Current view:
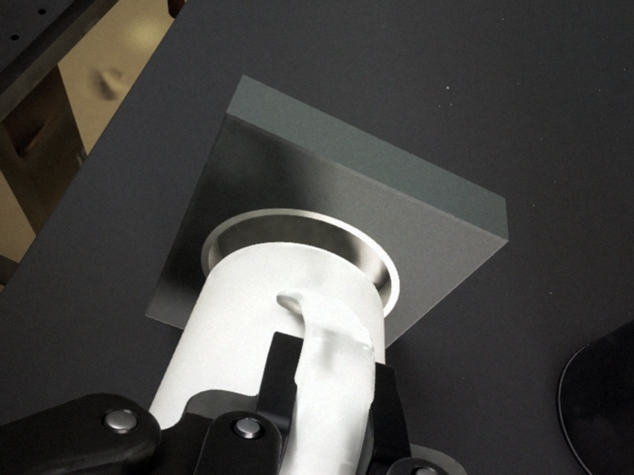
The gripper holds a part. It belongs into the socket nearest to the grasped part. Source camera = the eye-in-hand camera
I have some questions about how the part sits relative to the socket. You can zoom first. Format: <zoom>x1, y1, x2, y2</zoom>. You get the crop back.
<zoom>140, 60, 480, 400</zoom>
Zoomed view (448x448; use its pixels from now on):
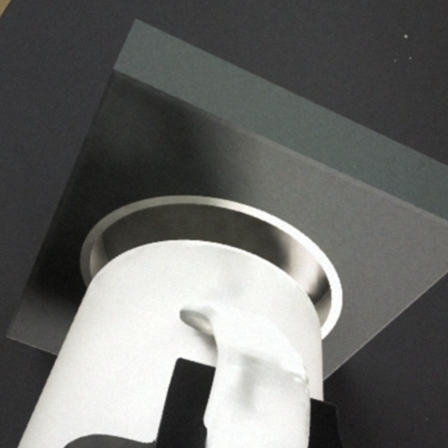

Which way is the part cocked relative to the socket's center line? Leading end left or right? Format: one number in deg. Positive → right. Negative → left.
-1

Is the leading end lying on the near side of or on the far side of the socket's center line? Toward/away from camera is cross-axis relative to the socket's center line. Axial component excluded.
Far side

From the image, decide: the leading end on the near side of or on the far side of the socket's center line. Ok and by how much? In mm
3.4 mm to the far side

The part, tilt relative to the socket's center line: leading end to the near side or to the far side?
Far side

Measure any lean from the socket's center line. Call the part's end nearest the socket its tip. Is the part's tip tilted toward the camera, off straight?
No.

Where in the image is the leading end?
(203, 321)

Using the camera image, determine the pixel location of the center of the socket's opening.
(209, 290)

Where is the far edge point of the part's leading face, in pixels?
(188, 386)

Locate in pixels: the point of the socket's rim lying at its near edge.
(227, 208)

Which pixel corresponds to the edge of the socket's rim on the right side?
(328, 317)

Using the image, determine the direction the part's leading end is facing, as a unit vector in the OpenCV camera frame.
[0.13, -0.68, 0.72]

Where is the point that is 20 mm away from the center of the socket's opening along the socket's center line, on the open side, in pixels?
(196, 345)

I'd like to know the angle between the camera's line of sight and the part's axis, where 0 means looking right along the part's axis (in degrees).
51

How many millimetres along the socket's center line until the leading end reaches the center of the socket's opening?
9.1 mm

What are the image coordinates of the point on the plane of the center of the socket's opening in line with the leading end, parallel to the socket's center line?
(208, 296)
